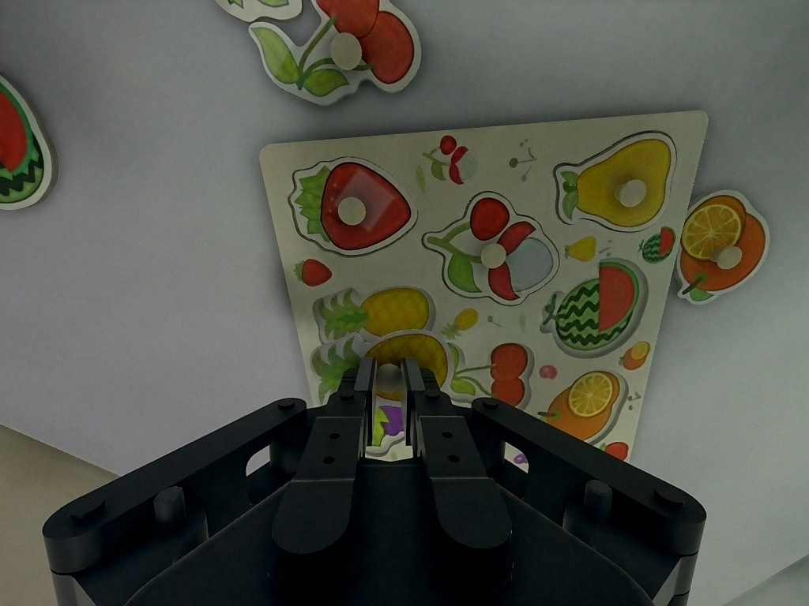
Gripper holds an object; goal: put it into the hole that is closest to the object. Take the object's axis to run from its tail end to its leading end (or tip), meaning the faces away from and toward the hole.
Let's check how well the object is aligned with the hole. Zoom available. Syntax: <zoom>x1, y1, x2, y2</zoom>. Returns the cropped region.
<zoom>220, 180, 460, 420</zoom>
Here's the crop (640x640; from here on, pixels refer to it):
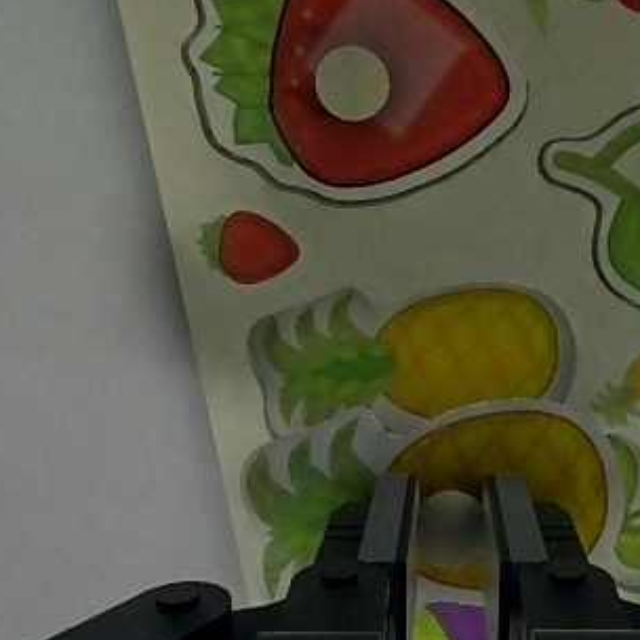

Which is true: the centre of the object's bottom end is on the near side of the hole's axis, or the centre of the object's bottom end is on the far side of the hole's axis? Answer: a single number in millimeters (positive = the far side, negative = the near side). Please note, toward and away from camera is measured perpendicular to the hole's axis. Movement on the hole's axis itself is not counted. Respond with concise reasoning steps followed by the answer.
Leading end at (437, 503), hole at (416, 373)
Gap along the axis ≈ 35.9 mm
Pushed straight in, it lands at (435, 414)
Its miss has a component of 40.7 px to the far side
Scale that way ≈ 4.17 px/mm
Offset = 40.7 / 4.17 = 9.8 mm
Final answer: 9.8

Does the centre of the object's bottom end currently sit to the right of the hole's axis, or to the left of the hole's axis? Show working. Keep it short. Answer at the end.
Leading end at (437, 503), hole at (416, 373)
Gap along the axis ≈ 35.9 mm
Pushed straight in, it lands at (435, 414)
Its miss has a component of 18.8 px right
Scale that way ≈ 4.62 px/mm
Offset = 18.8 / 4.62 = 4.1 mm
Final answer: right

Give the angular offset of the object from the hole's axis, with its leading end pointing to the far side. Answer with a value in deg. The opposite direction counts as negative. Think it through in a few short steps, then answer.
If it were straight, the object would be seen about 32° from end-on
It's seen about 9° from end-on
Its tail end leans 32 - 9 = 23° to the near side, so its leading end points to the far side
Final answer: 23
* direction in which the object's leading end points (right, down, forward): [-0.06, 0.03, 1.00]
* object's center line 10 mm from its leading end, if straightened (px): (437, 534)
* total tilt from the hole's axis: 23°
